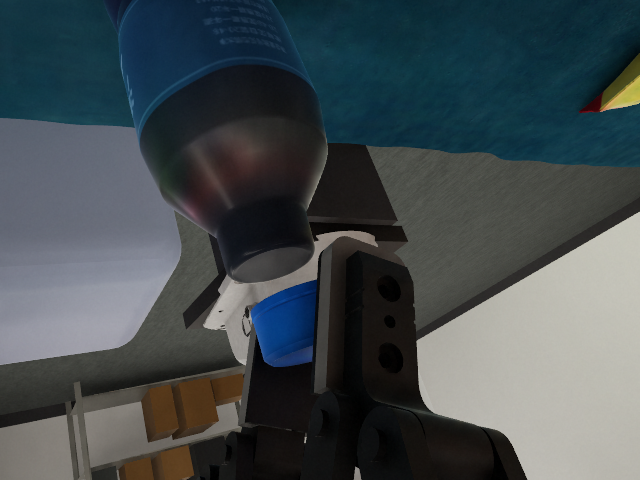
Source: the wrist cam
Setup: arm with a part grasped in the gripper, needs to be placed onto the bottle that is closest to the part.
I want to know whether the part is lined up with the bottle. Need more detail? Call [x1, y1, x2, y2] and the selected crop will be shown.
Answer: [160, 130, 390, 360]
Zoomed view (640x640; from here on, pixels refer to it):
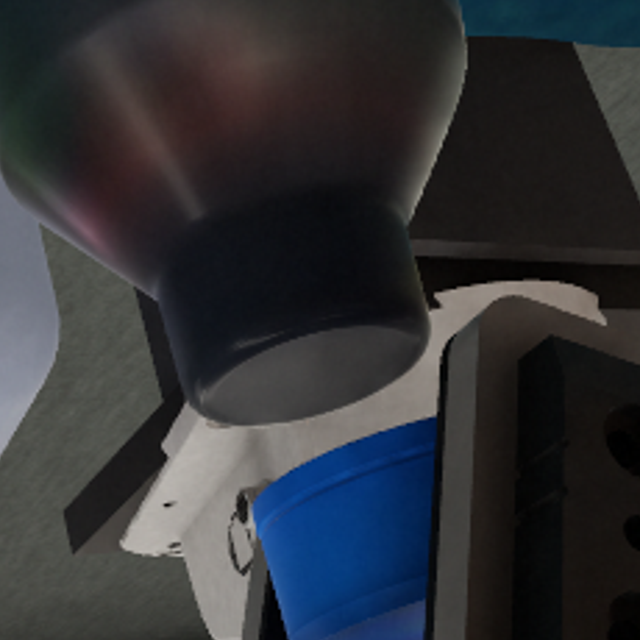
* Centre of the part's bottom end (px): (423, 465)
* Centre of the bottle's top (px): (314, 376)
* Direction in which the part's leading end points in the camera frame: [-0.27, -0.90, 0.34]
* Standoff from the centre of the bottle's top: 15.3 mm
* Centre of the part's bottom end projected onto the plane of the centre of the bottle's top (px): (379, 329)

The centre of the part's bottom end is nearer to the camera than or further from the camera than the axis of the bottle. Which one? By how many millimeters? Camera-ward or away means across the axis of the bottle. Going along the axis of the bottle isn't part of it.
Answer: 7.0 mm nearer

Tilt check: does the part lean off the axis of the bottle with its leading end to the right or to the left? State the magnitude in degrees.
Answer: 2.3° right

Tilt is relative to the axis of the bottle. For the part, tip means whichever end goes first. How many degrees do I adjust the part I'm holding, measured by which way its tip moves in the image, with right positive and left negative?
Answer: -2.3°

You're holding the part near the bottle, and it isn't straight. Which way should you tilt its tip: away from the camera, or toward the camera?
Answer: away

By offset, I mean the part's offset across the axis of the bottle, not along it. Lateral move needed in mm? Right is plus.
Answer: -7.9 mm
